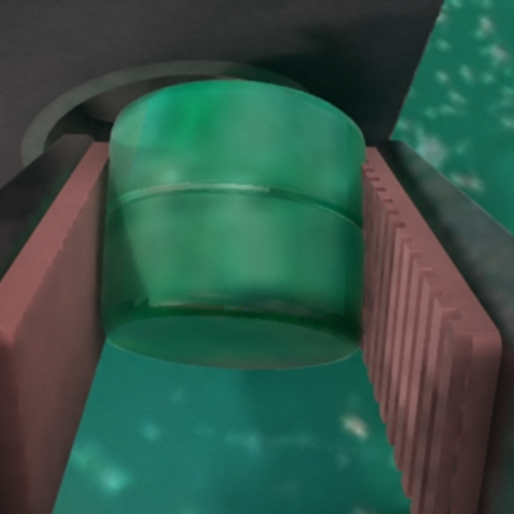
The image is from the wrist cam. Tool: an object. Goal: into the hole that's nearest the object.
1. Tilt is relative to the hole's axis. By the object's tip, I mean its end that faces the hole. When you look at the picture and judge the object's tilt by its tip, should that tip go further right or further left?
The tip should go further left.

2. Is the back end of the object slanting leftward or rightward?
It slants leftward.

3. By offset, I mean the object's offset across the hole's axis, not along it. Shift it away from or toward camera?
Away

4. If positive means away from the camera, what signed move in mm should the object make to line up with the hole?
+14 mm

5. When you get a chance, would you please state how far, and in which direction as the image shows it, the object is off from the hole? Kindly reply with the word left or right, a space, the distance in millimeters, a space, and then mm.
right 8 mm

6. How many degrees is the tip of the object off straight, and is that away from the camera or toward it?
4°, toward the camera

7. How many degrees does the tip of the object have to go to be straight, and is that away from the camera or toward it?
4°, away from the camera

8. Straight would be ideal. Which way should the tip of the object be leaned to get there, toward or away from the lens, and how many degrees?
Away from the lens, 4°
